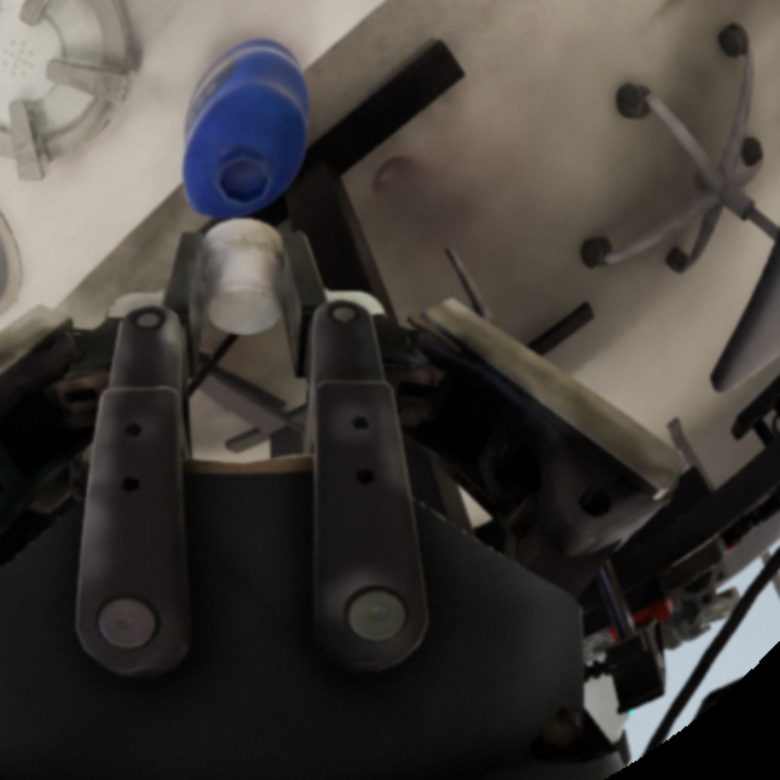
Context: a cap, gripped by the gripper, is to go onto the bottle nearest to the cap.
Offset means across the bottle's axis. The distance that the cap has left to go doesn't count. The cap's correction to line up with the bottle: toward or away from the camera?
Toward
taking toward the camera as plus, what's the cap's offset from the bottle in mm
-5.7 mm
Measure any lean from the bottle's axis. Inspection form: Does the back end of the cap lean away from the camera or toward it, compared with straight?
The back end leans 7° away from the camera.
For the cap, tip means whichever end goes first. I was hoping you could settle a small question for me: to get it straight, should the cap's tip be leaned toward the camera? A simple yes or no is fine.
No
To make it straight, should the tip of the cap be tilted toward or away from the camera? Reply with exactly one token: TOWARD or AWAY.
AWAY
